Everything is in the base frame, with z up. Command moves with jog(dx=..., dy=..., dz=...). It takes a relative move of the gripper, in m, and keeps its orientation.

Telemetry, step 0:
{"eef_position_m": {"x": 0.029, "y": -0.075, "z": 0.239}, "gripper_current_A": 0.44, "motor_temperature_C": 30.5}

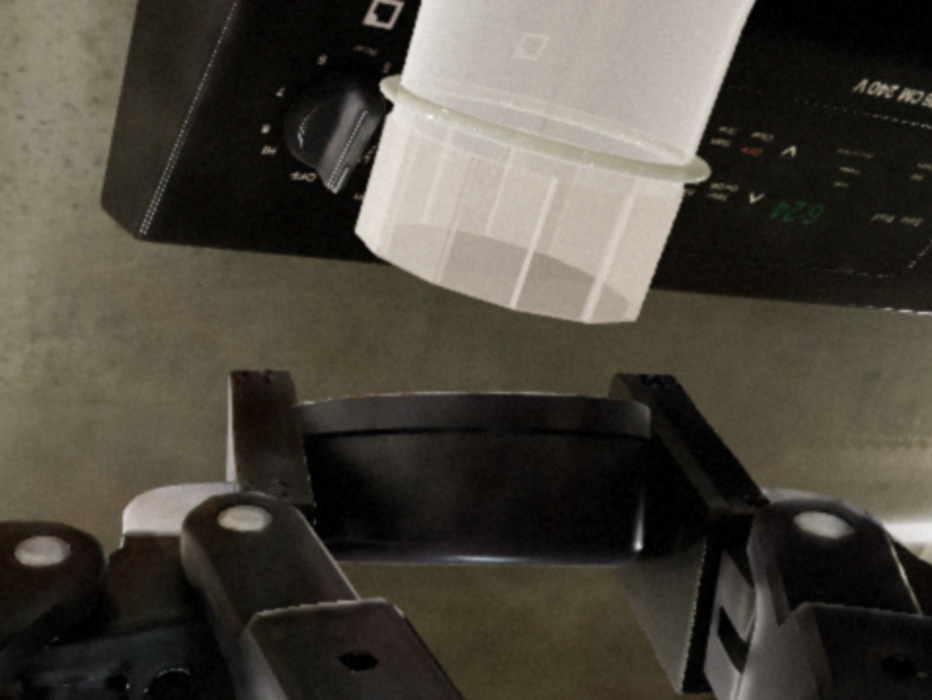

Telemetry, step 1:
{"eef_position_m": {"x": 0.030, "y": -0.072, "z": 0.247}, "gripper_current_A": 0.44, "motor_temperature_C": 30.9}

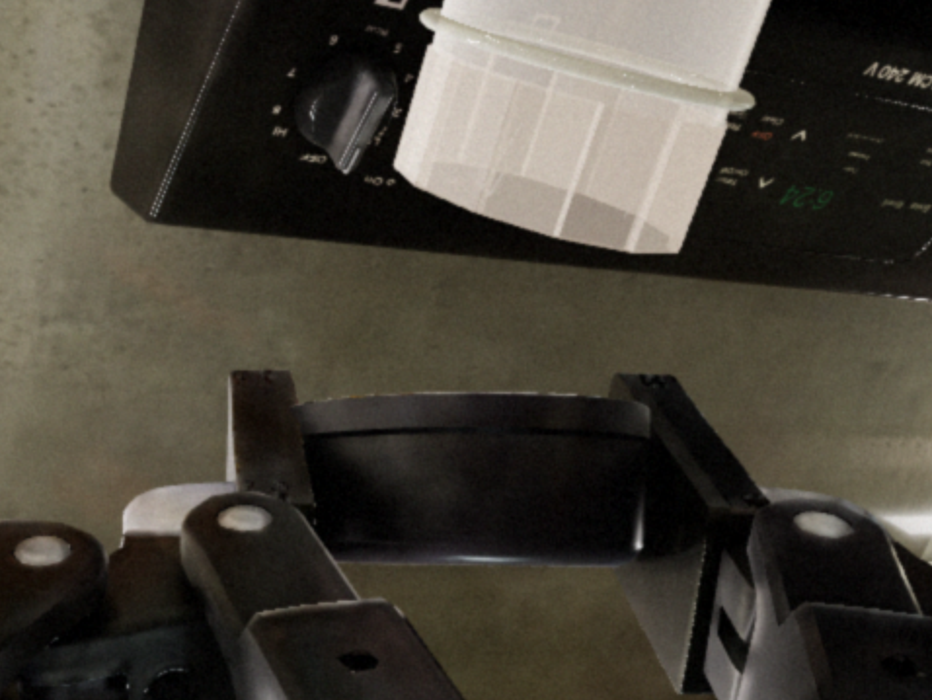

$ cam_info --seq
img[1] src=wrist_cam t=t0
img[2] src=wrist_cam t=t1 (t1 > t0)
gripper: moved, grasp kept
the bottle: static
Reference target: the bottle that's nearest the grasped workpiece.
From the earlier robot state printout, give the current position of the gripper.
{"x": 0.030, "y": -0.072, "z": 0.247}

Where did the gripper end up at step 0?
{"x": 0.029, "y": -0.075, "z": 0.239}

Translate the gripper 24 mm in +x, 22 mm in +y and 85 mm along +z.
jog(dx=0.024, dy=0.022, dz=0.085)
